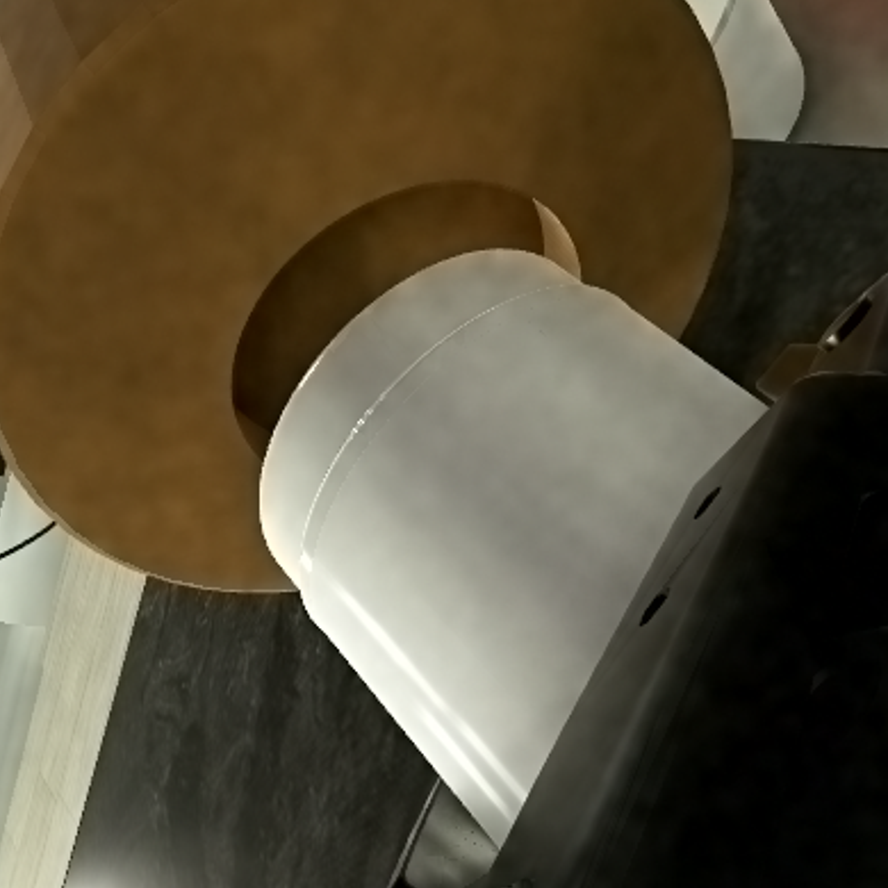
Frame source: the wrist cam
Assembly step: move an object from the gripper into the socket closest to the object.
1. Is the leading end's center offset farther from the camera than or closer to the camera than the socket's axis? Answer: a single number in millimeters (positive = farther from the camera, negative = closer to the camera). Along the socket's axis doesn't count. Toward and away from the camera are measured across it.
-4.6

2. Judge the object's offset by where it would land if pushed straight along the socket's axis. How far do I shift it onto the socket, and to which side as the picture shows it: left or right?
5.1 mm to the right

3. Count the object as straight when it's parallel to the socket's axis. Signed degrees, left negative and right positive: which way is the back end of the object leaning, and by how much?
+12°

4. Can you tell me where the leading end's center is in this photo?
[430, 429]

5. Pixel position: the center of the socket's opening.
[421, 362]

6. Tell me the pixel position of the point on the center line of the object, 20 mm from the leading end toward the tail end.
[506, 501]

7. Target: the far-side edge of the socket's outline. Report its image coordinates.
[476, 452]

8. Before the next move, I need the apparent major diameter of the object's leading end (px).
396

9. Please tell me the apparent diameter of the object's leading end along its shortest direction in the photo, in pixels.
229

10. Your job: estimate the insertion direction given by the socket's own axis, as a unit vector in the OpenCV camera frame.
[-0.48, -0.75, 0.46]

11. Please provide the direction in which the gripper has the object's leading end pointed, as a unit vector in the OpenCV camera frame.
[-0.65, -0.64, 0.40]

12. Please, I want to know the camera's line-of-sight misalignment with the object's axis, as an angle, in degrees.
56

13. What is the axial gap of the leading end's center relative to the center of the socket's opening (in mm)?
18.0

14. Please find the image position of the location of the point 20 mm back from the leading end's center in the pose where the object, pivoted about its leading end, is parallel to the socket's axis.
[484, 514]
